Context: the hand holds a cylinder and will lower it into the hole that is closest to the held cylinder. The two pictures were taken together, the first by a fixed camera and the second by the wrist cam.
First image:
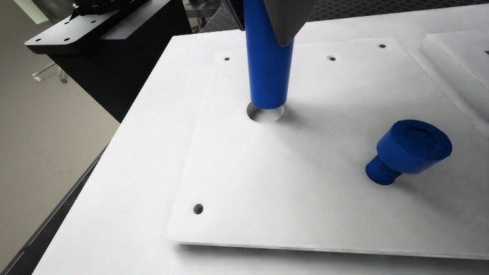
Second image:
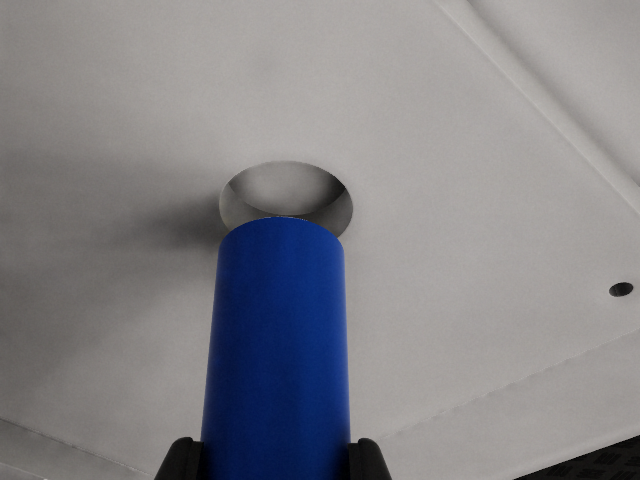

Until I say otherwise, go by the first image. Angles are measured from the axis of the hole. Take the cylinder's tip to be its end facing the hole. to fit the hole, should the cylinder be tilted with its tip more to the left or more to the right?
right
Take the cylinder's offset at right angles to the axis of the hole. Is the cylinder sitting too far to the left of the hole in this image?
No
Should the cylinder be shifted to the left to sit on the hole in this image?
Yes
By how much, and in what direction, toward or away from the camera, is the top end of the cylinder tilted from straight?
3° away from the camera
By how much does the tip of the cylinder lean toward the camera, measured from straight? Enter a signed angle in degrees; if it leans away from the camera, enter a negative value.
3°
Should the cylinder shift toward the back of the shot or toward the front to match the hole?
Toward the front
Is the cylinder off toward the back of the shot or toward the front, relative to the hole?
Toward the back
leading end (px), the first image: (268,97)
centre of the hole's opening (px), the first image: (264,109)
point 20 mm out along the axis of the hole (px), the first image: (263,71)
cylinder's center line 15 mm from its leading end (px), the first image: (269,66)
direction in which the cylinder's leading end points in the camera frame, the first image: [0.09, 0.61, 0.78]
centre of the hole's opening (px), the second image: (286,210)
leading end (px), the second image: (281,254)
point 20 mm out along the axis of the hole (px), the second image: (280,340)
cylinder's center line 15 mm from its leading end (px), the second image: (278,359)
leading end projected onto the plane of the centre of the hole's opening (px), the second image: (283,220)
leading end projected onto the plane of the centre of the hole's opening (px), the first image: (268,107)
